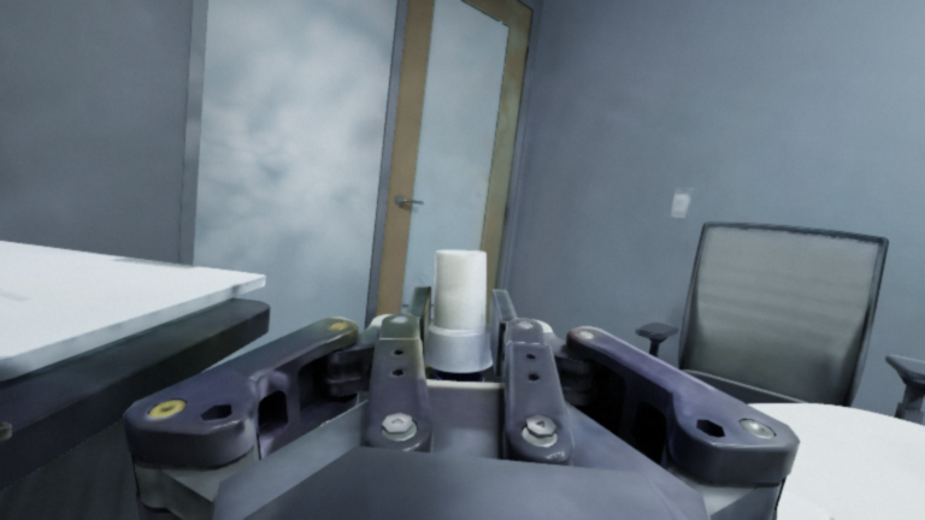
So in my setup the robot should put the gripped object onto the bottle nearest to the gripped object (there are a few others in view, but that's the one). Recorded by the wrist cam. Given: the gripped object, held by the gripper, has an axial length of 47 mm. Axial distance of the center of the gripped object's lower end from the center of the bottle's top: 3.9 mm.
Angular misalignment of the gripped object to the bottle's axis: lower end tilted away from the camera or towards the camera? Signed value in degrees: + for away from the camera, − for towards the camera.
-1
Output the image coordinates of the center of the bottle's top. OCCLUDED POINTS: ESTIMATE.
[457, 373]
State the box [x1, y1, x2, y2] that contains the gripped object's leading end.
[425, 351, 493, 373]
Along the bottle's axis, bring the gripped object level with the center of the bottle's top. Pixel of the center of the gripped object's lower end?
[457, 370]
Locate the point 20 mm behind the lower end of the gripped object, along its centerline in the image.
[459, 315]
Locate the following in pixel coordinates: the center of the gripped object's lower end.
[459, 361]
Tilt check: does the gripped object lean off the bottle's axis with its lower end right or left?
right
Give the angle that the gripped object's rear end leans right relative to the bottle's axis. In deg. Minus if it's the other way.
-6
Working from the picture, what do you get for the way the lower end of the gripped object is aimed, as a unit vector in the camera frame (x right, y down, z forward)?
[-0.02, 1.00, 0.07]
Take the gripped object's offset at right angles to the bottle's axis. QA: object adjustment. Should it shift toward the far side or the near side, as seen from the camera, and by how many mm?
Near side, 4.2 mm
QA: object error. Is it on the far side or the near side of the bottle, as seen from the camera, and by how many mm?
Far side, 4.2 mm
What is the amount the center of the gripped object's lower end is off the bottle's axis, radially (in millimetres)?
4.2
